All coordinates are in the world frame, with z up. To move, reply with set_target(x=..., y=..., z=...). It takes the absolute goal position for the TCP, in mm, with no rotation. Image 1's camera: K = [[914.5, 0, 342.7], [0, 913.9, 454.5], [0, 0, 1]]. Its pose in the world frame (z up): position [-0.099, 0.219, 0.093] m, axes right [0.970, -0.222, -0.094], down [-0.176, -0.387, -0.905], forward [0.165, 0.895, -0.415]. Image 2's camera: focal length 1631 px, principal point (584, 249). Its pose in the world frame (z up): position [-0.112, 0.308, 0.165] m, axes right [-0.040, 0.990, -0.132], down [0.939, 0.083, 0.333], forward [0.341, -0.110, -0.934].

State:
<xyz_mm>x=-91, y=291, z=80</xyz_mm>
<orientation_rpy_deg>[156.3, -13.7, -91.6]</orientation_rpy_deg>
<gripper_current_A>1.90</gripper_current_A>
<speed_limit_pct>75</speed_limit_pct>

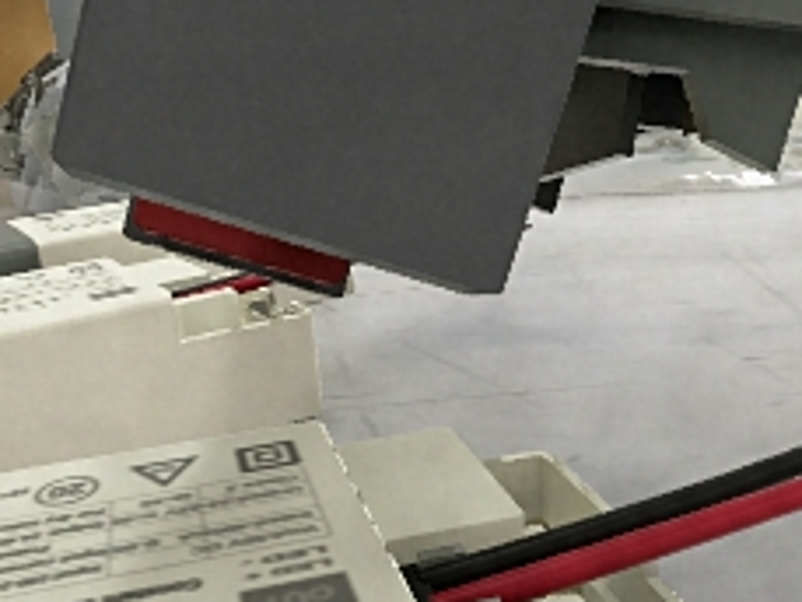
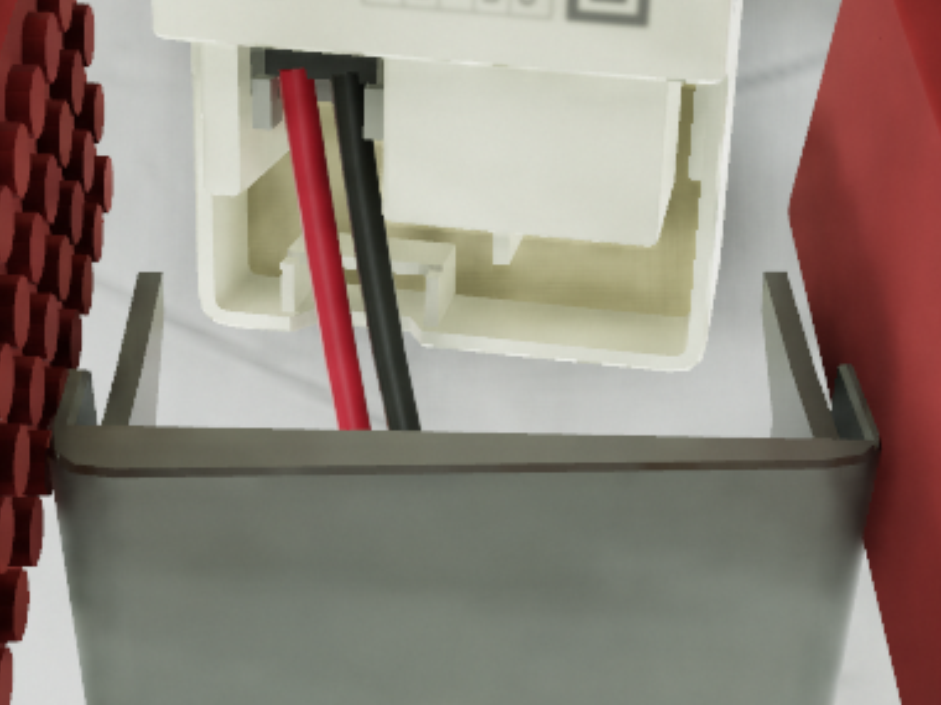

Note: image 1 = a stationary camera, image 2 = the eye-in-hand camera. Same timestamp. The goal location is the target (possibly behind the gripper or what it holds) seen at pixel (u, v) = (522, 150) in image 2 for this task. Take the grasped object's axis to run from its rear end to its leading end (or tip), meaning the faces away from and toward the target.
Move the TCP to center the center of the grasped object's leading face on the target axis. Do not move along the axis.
set_target(x=-101, y=290, z=80)
